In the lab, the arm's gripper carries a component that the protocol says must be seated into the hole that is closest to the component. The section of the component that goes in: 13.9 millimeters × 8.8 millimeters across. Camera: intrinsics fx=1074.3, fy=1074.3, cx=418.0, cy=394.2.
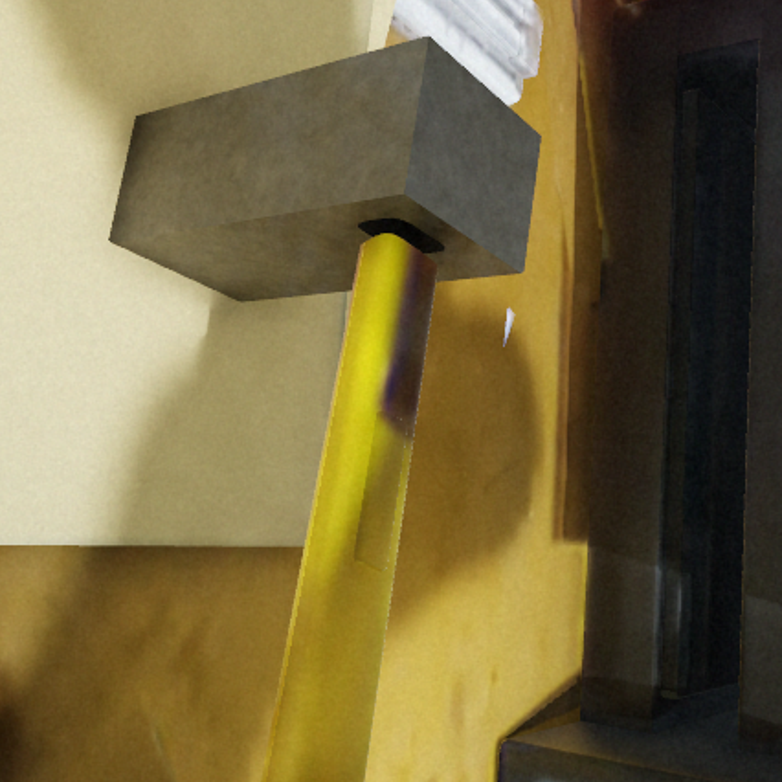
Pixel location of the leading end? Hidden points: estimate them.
[400, 248]
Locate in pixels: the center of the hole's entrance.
[401, 237]
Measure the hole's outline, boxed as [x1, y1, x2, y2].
[350, 215, 452, 256]
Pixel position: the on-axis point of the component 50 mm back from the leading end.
[358, 509]
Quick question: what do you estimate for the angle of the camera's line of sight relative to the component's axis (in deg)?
54.6°
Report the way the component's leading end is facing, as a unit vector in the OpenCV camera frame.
[0.13, -0.88, 0.47]
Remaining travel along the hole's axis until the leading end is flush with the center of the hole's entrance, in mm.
1.3 mm
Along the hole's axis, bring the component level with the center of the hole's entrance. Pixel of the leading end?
[401, 242]
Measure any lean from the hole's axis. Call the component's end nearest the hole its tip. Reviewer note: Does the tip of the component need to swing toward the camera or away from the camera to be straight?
The tip needs to swing 15.1° toward the camera.
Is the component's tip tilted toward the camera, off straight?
No.
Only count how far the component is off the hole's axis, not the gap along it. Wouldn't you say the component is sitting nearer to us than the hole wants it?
No
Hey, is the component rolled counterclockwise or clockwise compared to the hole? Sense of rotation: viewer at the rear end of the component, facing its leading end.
Counterclockwise
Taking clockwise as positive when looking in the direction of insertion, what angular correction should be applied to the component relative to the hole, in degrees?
10.9°
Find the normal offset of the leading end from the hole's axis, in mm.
2.4 mm
